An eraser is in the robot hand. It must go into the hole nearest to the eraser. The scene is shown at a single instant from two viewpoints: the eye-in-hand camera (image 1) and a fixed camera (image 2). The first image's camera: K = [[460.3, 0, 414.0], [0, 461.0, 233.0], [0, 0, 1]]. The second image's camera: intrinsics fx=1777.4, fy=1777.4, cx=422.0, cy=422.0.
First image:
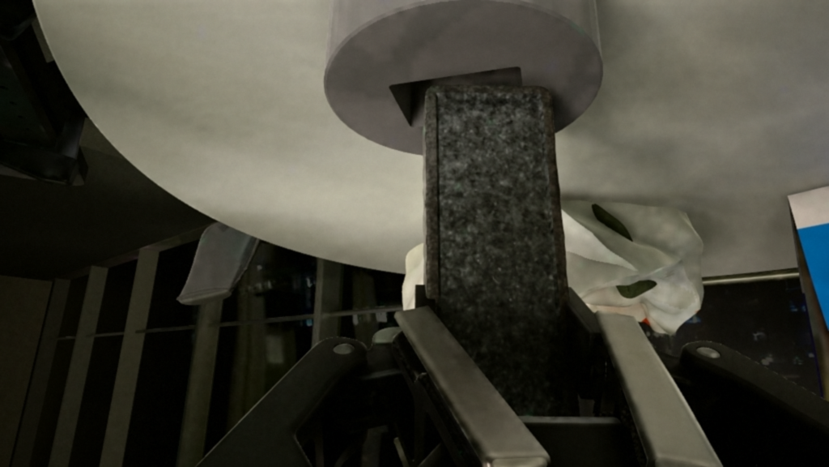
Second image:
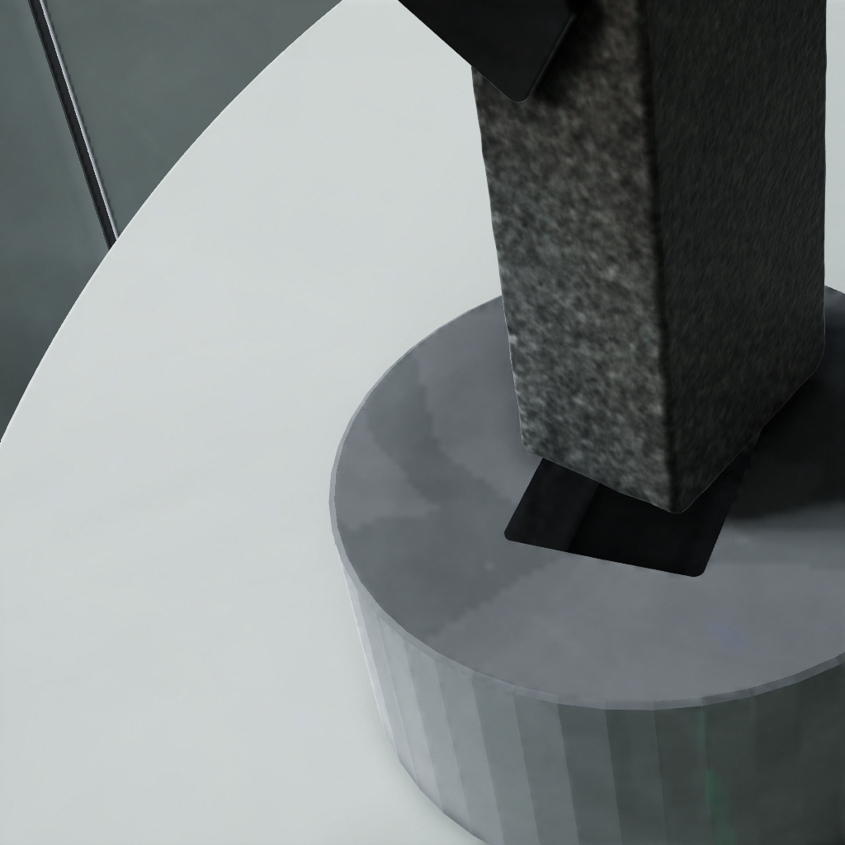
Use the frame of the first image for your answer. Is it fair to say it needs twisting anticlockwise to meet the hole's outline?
Yes
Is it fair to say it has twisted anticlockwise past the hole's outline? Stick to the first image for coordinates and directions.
No
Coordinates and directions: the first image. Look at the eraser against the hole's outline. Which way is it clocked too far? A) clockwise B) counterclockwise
A
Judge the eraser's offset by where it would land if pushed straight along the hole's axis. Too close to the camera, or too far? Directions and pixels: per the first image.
Too far.
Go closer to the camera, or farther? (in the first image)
Closer.
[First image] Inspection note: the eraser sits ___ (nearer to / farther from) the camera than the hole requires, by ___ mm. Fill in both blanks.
Farther from, 1 mm
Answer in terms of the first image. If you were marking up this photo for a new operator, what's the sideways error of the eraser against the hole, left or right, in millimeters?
Right, 9 mm
